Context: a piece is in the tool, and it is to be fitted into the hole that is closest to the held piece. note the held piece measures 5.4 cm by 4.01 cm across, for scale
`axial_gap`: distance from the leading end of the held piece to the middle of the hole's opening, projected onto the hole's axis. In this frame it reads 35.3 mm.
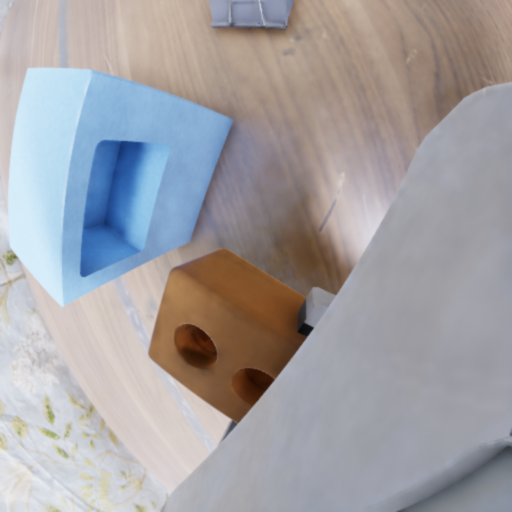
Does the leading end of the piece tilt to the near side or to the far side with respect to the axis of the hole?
Far side

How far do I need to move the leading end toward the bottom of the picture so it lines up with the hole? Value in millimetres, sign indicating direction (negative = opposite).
-21.3

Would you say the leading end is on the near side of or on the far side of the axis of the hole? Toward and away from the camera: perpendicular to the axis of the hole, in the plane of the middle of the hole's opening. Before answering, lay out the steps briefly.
Leading end at (181, 300), hole at (124, 207)
Gap along the axis ≈ 35.3 mm
Pushed straight in, it lands at (128, 264)
Its miss has a component of 33.7 px to the far side
Scale that way ≈ 1.19 px/mm
Offset = 33.7 / 1.19 = 28.3 mm
=> Far side

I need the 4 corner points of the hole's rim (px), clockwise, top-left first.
(97, 139), (171, 144), (143, 250), (79, 279)

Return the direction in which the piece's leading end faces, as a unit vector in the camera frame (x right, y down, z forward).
[-0.83, -0.51, 0.22]

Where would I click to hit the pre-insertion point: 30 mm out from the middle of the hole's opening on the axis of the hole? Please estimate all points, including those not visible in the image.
(176, 238)

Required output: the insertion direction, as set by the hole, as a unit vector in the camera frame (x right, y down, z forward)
[-0.87, -0.46, 0.15]

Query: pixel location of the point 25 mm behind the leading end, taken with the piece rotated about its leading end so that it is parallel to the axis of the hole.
(227, 328)

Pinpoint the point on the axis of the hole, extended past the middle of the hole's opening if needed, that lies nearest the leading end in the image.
(187, 244)
